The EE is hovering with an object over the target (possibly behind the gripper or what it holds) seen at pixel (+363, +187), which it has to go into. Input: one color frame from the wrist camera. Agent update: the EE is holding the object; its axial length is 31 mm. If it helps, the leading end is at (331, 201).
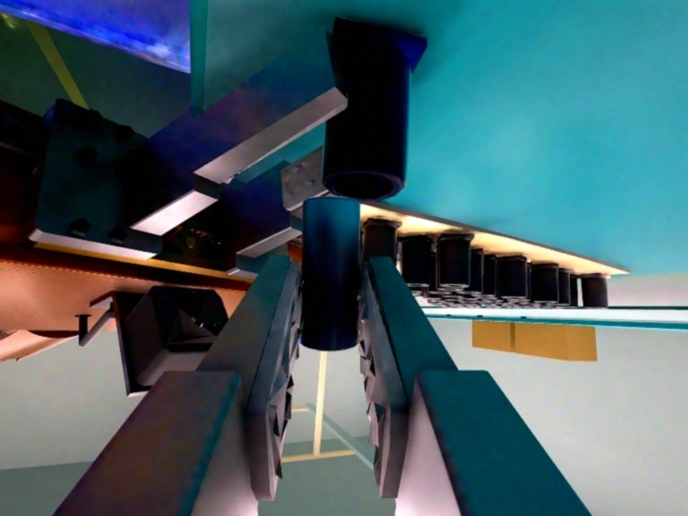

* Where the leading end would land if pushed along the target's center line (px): (333, 182)
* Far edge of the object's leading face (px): (332, 206)

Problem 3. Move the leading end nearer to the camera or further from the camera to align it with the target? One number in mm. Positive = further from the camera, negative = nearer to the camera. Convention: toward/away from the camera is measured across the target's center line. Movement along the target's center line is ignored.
2

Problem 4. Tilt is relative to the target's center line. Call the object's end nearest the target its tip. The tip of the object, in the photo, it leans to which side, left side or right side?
left

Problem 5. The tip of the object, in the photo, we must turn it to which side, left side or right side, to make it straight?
right
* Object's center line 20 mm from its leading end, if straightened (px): (324, 293)
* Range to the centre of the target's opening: 7.5 cm
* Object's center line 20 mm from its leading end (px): (330, 293)
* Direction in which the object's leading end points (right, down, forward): [0.01, -1.00, 0.00]

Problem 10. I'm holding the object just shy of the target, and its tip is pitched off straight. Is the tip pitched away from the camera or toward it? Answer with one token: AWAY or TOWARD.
TOWARD

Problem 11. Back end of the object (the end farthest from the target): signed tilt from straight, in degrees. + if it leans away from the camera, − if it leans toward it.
10.0°
